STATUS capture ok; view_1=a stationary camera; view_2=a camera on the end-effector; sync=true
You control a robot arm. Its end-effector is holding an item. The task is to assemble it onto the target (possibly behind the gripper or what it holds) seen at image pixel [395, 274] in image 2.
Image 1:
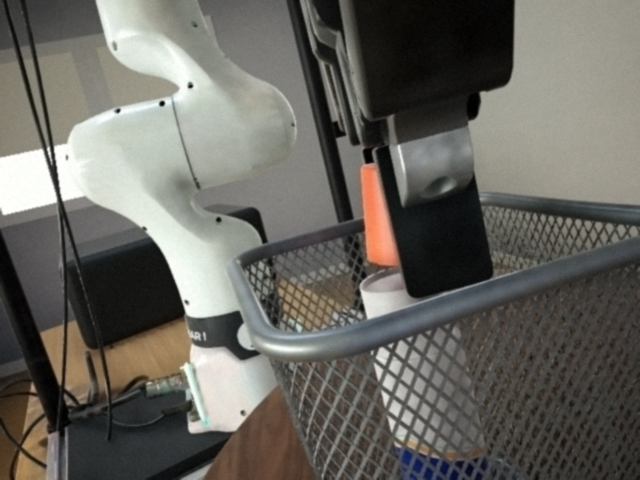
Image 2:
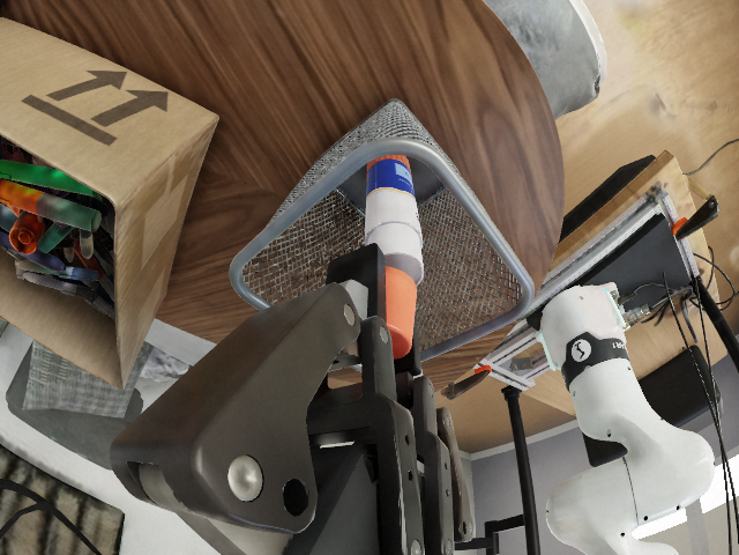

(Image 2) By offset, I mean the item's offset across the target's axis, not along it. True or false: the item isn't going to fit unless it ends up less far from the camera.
True
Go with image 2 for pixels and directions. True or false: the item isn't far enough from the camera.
False
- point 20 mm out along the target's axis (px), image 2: [397, 312]
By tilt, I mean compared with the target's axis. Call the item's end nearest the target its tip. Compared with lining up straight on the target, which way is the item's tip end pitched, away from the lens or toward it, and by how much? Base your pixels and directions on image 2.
Toward the lens, 4°
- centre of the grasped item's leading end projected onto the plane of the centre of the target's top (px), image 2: [383, 279]
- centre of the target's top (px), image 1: [399, 277]
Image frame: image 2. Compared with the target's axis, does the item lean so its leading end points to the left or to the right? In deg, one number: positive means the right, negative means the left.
8
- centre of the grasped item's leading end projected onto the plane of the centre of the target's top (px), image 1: [419, 271]
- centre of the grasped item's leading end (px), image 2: [383, 288]
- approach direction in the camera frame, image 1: [0.25, 0.95, 0.19]
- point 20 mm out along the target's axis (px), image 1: [383, 208]
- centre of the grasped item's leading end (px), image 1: [415, 254]
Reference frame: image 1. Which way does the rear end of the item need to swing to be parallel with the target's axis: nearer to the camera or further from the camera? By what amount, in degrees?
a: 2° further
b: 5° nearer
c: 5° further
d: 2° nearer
d
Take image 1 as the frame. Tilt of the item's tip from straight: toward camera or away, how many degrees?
Toward, 2°
